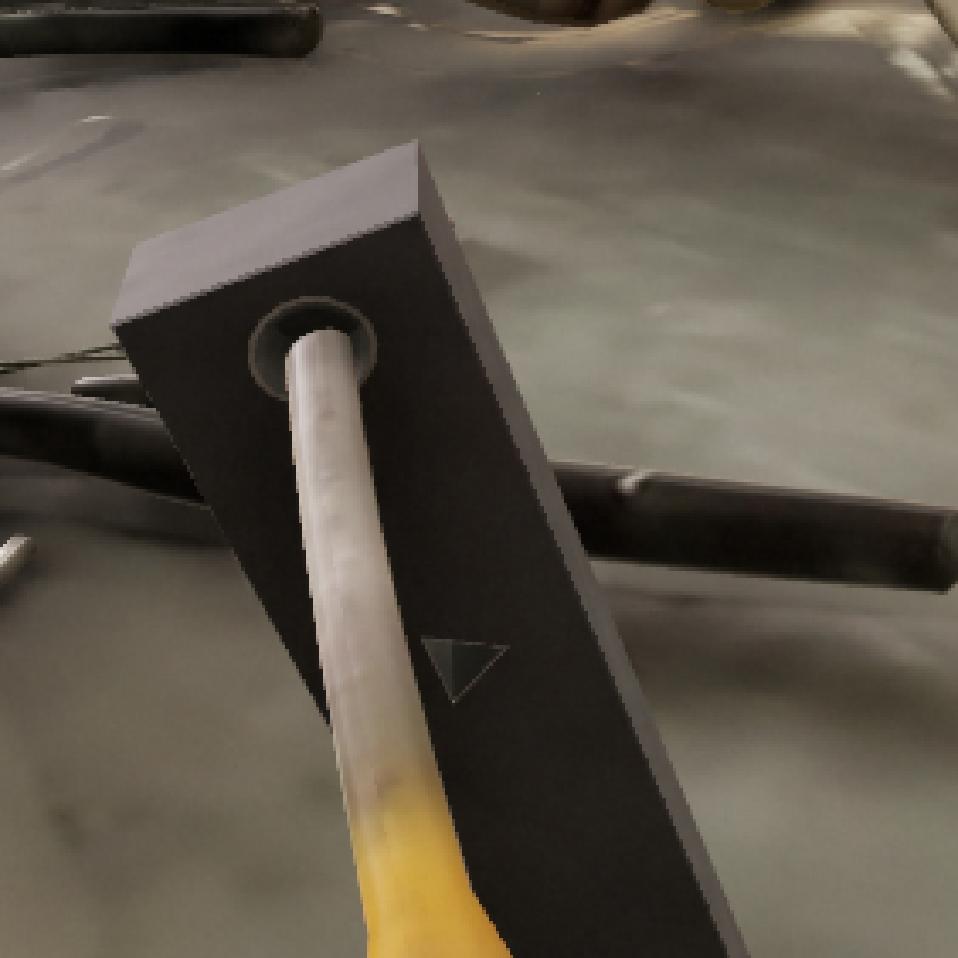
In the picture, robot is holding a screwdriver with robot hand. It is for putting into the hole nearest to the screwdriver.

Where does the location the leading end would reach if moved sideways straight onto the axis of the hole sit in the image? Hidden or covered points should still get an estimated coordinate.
(310, 373)
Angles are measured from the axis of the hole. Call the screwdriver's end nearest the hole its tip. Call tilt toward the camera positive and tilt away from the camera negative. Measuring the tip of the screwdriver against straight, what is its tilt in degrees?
+7.6°
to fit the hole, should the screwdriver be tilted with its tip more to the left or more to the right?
right
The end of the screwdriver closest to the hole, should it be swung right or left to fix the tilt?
It should be swung right.
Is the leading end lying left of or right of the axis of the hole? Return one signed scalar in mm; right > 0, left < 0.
0.4
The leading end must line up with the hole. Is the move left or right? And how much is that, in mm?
0.4 mm left
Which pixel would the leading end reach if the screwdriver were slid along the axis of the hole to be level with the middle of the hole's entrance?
(320, 328)
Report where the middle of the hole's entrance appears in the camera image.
(312, 352)
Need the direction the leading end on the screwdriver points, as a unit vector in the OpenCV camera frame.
[-0.20, -0.67, 0.72]
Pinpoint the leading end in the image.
(318, 349)
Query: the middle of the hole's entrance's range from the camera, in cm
13.8 cm
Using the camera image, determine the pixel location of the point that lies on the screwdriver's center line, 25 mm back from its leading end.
(352, 567)
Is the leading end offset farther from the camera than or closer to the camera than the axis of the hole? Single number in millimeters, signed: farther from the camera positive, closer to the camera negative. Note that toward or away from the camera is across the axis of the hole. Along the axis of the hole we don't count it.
-2.0
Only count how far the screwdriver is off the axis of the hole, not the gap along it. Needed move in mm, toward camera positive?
-2.0 mm
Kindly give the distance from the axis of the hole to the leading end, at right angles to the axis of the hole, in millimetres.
2.0
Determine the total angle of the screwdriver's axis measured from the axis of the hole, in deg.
10.9
